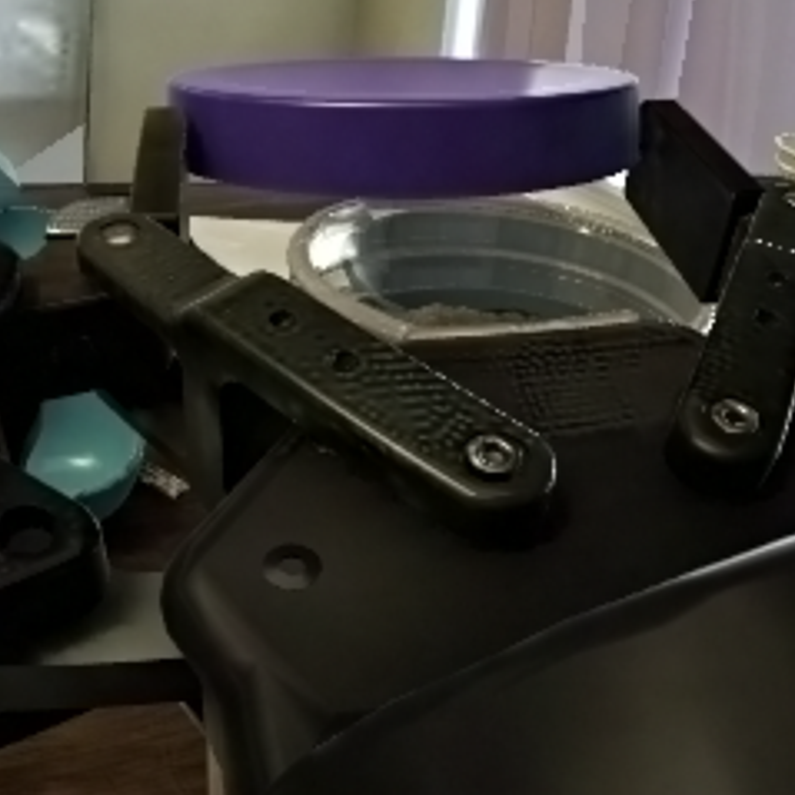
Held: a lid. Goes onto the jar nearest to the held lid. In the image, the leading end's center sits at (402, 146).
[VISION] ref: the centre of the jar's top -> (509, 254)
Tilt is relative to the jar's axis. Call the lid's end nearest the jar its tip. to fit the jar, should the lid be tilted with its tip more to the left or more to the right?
left
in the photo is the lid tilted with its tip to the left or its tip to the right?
right
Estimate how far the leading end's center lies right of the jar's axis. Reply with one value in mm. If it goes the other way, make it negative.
-24
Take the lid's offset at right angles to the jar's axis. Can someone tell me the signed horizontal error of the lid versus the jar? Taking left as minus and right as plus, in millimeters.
-24 mm
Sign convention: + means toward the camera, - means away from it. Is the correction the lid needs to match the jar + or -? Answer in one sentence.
The correction is +.
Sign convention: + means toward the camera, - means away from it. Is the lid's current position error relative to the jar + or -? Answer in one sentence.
The error is -.
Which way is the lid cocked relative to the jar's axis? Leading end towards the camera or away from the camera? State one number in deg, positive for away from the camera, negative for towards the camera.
-3.8
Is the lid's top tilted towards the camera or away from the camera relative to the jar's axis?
away
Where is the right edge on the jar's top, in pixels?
(716, 278)
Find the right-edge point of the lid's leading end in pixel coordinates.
(638, 148)
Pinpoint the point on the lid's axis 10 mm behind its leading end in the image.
(402, 96)
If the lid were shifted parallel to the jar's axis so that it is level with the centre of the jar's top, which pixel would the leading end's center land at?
(391, 230)
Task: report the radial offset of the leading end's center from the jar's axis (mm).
25 mm
